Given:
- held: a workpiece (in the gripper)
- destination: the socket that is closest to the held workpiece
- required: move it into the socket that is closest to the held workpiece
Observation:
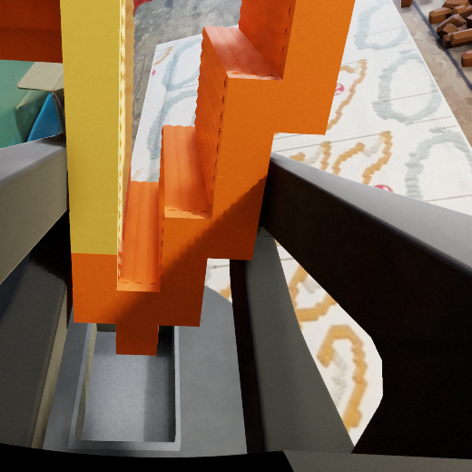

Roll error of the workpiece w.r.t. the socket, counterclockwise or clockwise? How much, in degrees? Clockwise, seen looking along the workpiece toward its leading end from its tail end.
0 degrees
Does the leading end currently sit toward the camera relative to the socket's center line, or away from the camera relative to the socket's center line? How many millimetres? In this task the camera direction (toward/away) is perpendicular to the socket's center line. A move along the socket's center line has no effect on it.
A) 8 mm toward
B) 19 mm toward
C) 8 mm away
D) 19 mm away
A
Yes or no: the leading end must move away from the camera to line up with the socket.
Yes
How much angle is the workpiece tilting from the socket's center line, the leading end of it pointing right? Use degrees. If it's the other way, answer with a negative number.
-1
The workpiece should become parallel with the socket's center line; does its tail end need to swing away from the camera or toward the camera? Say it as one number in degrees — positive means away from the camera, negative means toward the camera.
-7
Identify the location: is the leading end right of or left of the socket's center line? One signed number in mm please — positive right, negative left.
2
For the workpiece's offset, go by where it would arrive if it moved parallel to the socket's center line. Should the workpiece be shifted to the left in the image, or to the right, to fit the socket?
It should be shifted to the left.
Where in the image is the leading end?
[140, 284]
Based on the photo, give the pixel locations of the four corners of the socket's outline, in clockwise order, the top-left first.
[95, 303], [174, 305], [176, 442], [73, 440]
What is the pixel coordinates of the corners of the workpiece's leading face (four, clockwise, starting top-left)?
[127, 233], [158, 234], [157, 356], [114, 355]
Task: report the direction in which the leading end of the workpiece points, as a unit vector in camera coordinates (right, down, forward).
[-0.06, 0.87, 0.49]
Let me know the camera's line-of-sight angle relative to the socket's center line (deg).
36 degrees
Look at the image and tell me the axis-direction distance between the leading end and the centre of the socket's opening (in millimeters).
37 mm
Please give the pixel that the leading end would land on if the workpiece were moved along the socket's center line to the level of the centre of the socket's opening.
[138, 391]
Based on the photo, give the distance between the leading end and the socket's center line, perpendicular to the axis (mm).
8 mm
